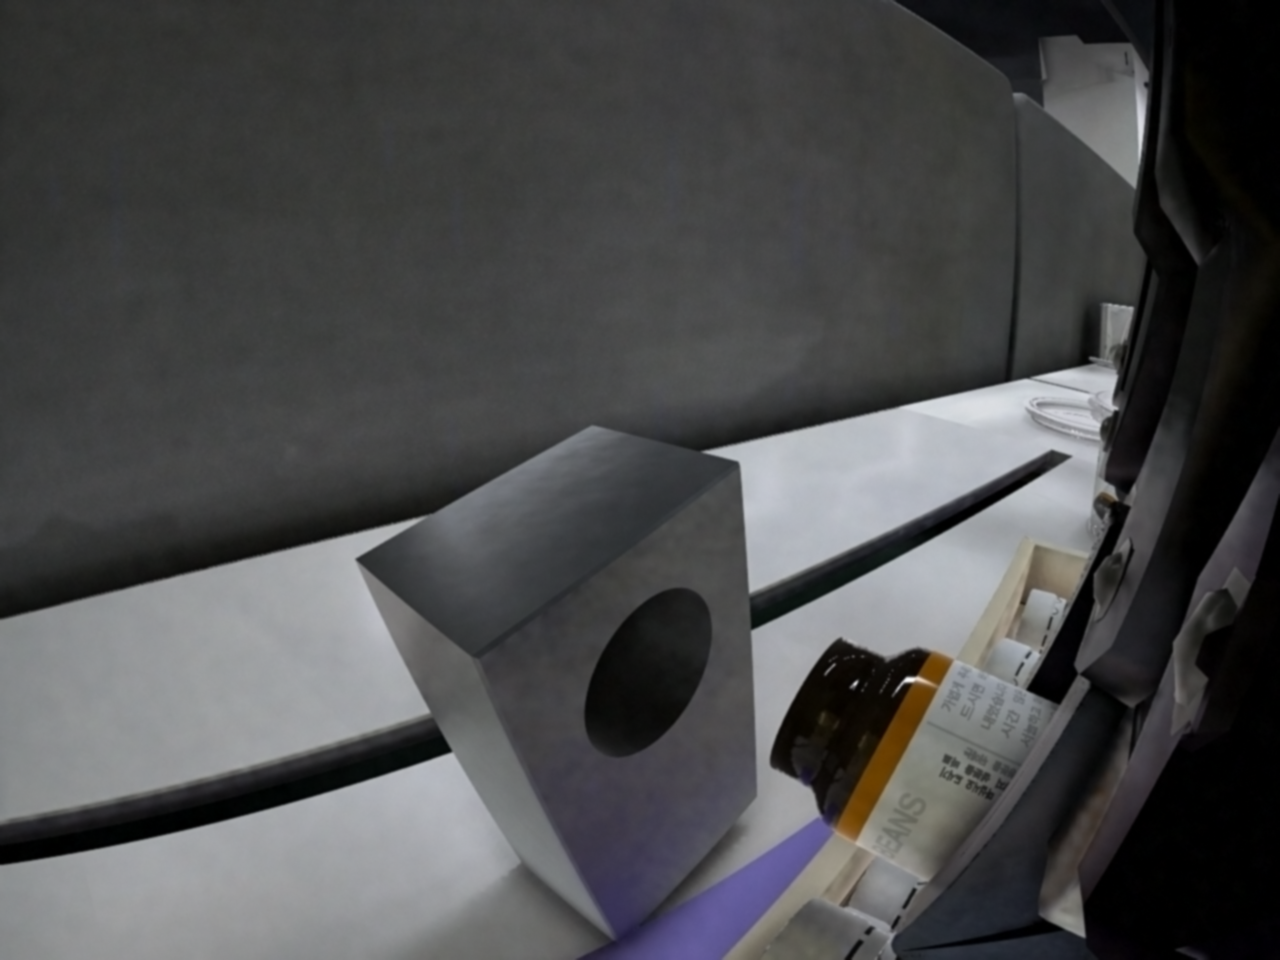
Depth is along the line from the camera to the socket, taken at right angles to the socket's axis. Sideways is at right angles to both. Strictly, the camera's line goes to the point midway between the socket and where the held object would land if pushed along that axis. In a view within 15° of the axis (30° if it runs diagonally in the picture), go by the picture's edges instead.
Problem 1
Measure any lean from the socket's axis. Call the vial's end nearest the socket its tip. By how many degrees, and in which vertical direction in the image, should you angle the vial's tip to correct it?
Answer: 3° down

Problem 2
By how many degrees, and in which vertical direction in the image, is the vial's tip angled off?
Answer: 3° up

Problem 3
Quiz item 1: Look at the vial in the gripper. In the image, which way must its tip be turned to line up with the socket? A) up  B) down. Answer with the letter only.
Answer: B

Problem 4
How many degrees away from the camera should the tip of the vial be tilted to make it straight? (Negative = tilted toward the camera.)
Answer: 6°

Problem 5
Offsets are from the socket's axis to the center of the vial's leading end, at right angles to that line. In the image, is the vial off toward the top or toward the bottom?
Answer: Top
